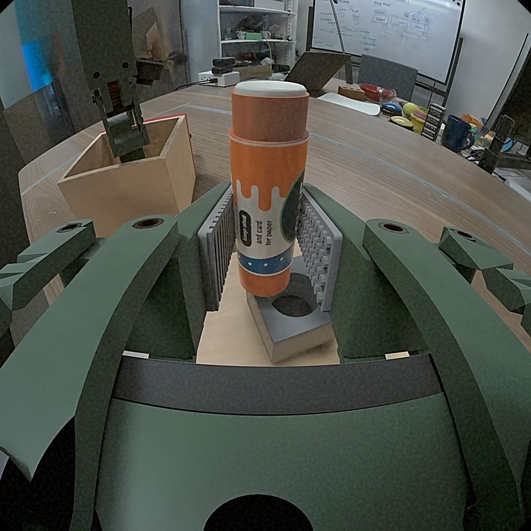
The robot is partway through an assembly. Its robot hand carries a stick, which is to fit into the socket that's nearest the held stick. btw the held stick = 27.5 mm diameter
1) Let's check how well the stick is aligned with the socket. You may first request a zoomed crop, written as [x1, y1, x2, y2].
[150, 50, 460, 360]
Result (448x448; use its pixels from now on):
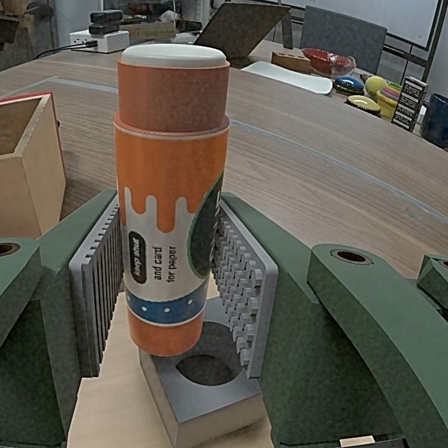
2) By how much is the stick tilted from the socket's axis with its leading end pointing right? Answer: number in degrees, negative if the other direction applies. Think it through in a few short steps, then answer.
Leading end at [164, 326]
50 mm back along its center line: [168, 212]
If it were straight, that would be at [166, 219]
The difference has a component of 0.9 px right
At about 3.64 px/mm, that's 0.9 / 3.64 = 0.2 mm
Its upper end leans asin(0.2 / 50) = 0° that way
=> 0
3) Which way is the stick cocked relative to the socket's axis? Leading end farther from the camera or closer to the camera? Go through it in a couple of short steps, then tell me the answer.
Leading end at [164, 326]
50 mm back along its center line: [168, 212]
If it were straight, that would be at [166, 219]
The difference has a component of 7.6 px farther from the camera
At about 2.21 px/mm, that's 7.6 / 2.21 = 3.4 mm
Its upper end leans asin(3.4 / 50) = 4° that way, so its leading end points closer to the camera
=> Closer
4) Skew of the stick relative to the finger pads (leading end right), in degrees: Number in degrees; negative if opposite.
0
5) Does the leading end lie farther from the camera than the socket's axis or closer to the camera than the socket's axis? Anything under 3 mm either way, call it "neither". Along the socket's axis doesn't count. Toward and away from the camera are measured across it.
neither
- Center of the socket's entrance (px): [209, 351]
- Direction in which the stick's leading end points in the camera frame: [-0.02, 0.66, 0.75]
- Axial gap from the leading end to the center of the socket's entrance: 14.2 mm
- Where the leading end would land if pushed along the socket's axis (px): [164, 347]
